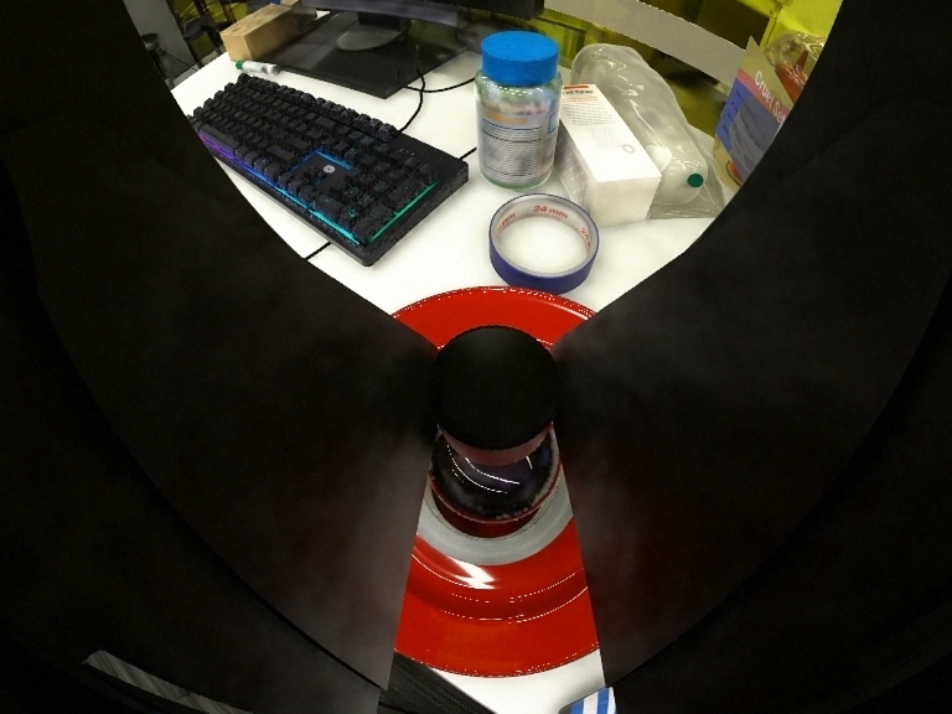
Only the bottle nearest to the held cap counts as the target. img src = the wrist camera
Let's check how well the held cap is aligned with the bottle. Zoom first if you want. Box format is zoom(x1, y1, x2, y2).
zoom(380, 330, 590, 540)
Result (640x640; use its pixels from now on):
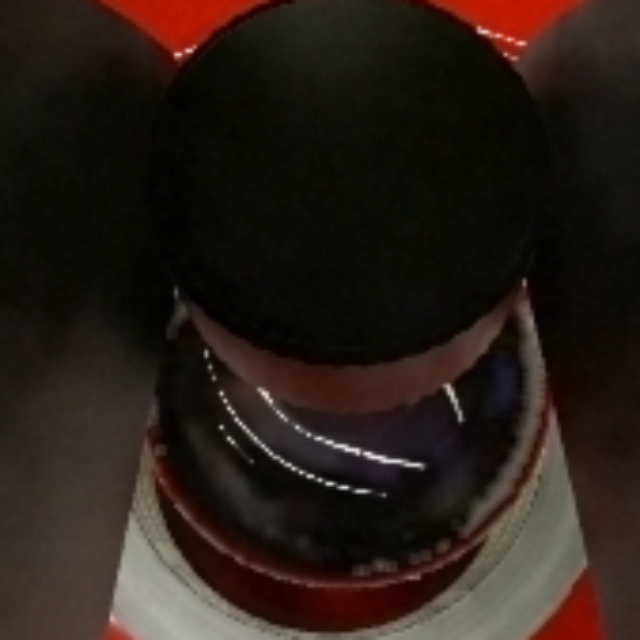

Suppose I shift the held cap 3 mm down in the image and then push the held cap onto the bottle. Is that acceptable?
No. That move goes the wrong way. Move the held cap 3 mm up in the image. Then slide it straight on.

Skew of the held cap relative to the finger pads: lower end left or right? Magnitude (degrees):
0°

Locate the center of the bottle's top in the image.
[347, 330]

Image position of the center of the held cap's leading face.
[349, 246]

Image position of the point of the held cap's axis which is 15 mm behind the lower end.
[349, 185]

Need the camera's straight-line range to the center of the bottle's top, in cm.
14.6 cm

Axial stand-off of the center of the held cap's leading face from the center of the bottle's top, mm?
Hard to tell from nearly end-on: roughly 37 to 53 mm. A side view would help.

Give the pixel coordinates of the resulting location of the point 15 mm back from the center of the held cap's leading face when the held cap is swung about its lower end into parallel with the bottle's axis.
[352, 186]

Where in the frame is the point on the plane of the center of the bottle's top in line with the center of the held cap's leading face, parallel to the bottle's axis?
[344, 354]
